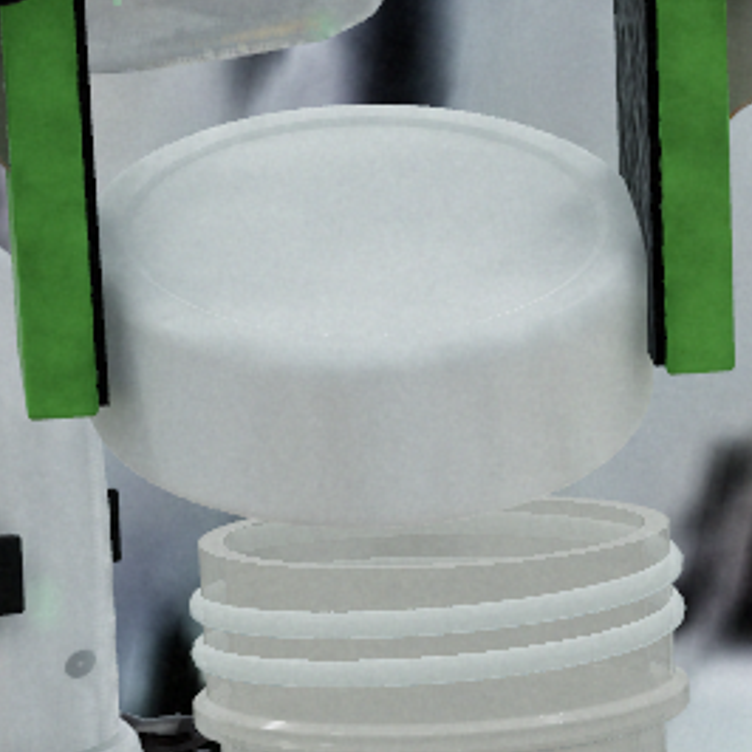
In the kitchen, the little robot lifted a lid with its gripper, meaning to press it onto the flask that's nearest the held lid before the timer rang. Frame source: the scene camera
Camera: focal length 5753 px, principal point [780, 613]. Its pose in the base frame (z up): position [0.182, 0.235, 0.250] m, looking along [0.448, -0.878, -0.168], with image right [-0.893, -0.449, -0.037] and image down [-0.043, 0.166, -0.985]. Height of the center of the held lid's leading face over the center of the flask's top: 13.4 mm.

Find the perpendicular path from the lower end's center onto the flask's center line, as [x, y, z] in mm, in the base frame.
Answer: [-4.9, -1.9, 0.0]
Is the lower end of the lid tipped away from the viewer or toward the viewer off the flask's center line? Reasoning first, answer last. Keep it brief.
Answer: If it were straight, the lid would be seen about 83° from end-on
It's seen about 62° from end-on
Its upper end leans 83 - 62 = 21° toward the viewer, so its lower end points away from the viewer
Final answer: away
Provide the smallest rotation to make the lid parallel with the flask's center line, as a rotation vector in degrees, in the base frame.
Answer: [17, 12, 0]
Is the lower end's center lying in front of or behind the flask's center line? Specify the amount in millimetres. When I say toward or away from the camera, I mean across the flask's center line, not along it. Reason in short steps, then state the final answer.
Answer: Lower end at [369, 394], flask at [430, 530]
Gap along the axis ≈ 13.4 mm
Pushed straight on, it lands at [376, 531]
Its miss has a component of 1.3 px away from the viewer
Scale that way ≈ 1.56 px/mm
Offset = 1.3 / 1.56 = 0.8 mm
Final answer: behind, 0.8 mm
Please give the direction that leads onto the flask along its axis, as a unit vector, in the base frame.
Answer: [0.00, 0.00, -1.00]
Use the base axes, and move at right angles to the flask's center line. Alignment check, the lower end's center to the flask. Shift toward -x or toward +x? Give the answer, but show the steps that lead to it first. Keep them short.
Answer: Move to the right ≈ 5.2 mm, along [-0.86, -0.51, 0.00]
Move away from the viewer ≈ -0.9 mm, along [0.51, -0.86, 0.00]
x: 5.2 × -0.86 + -0.9 × 0.51 = -4.9 mm
Final answer: -x
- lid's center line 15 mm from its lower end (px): [366, 254]
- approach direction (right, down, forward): [0.04, 0.99, 0.17]
